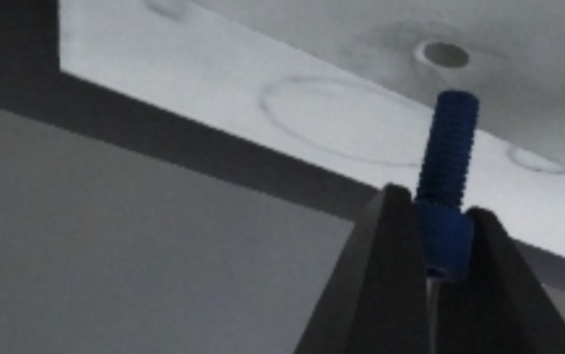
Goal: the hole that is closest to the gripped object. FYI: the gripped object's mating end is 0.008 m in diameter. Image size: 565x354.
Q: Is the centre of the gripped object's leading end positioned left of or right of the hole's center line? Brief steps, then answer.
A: Leading end at (458, 100), hole at (445, 56)
Gap along the axis ≈ 7.1 mm
Pushed straight in, it lands at (465, 67)
Its miss has a component of 21.9 px right
Scale that way ≈ 5.15 px/mm
Offset = 21.9 / 5.15 = 4.3 mm
Final answer: right
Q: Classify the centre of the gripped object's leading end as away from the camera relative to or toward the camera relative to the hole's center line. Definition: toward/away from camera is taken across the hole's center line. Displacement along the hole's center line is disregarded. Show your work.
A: Leading end at (458, 100), hole at (445, 56)
Gap along the axis ≈ 7.1 mm
Pushed straight in, it lands at (465, 67)
Its miss has a component of 6.3 px away from the camera
Scale that way ≈ 2.6 px/mm
Offset = 6.3 / 2.6 = 2.4 mm
Final answer: away
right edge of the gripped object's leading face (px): (480, 105)
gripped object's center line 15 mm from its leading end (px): (442, 183)
